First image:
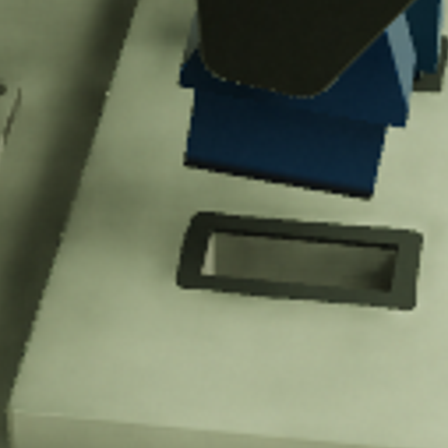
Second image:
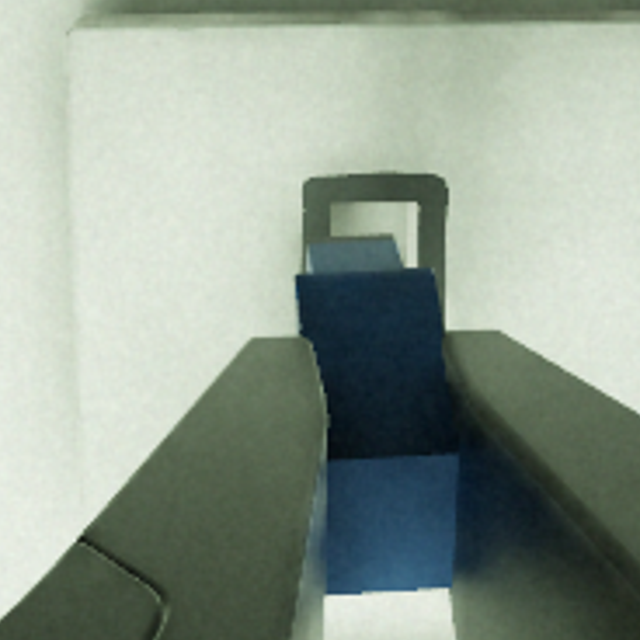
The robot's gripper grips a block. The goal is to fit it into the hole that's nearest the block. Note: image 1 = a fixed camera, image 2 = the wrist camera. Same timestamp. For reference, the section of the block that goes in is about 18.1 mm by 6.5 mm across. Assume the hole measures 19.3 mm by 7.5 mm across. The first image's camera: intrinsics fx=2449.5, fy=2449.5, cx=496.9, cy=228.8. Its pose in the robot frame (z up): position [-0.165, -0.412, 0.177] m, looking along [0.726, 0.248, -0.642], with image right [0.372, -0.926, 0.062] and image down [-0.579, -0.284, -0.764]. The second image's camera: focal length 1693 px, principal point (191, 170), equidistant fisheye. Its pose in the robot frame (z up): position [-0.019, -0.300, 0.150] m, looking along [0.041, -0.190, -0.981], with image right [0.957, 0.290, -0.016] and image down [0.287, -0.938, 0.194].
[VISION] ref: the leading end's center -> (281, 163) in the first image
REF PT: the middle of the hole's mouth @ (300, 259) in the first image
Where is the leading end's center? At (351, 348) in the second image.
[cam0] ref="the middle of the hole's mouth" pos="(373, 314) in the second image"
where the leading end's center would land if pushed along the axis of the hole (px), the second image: (338, 296)
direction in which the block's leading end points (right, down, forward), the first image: [-0.20, 0.75, 0.63]
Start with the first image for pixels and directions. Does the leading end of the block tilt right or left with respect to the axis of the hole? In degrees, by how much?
left, 7.9°
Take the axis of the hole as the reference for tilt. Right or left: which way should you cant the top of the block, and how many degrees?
Left, 7.9 degrees
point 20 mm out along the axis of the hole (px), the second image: (398, 391)
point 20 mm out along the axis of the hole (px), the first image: (302, 100)
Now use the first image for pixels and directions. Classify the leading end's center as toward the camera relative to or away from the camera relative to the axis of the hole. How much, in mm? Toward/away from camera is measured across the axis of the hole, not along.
toward, 2.7 mm
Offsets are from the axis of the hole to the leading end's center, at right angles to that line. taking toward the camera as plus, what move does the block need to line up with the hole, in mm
-2.7 mm
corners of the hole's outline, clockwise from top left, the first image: (211, 226), (399, 244), (391, 293), (199, 274)
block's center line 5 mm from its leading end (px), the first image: (288, 122)
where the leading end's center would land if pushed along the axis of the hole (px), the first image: (280, 277)
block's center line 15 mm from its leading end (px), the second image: (371, 443)
